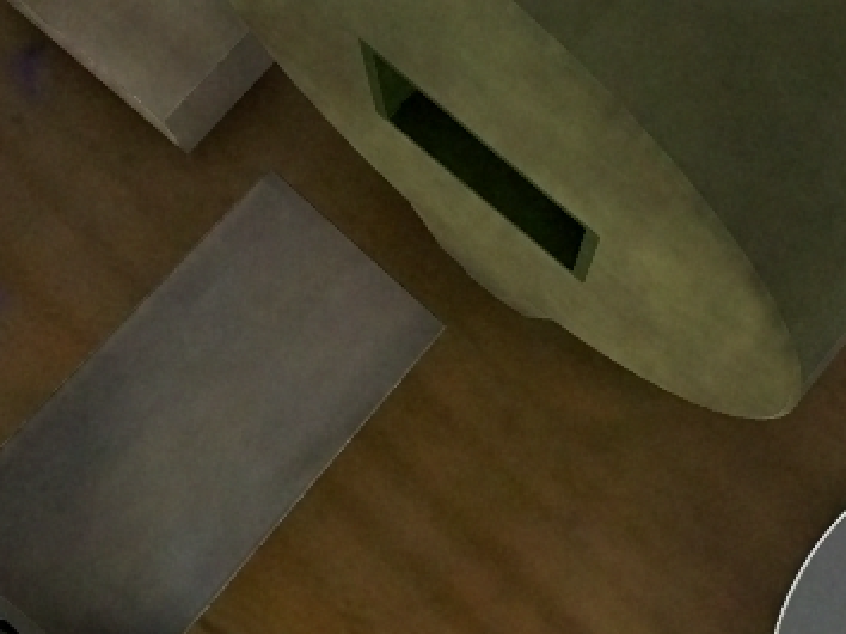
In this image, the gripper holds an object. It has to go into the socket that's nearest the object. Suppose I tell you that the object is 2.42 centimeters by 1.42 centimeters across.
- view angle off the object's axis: 73°
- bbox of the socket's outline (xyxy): [372, 52, 586, 272]
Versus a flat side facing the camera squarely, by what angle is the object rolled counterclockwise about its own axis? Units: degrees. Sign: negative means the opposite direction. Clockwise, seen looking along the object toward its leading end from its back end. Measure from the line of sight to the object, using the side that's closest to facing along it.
1
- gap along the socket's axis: 18 mm
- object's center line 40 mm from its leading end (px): (93, 545)
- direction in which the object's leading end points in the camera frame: [0.58, -0.76, 0.30]
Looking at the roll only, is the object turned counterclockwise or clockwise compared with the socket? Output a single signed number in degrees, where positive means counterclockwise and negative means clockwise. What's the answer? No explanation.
-13
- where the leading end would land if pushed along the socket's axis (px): (451, 145)
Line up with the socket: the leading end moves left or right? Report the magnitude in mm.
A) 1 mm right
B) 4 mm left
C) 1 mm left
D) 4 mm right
D
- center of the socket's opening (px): (479, 170)
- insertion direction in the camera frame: [0.63, -0.77, 0.12]
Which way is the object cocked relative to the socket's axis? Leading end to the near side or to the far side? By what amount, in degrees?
far side, 11°
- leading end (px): (348, 263)
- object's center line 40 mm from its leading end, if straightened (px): (103, 544)
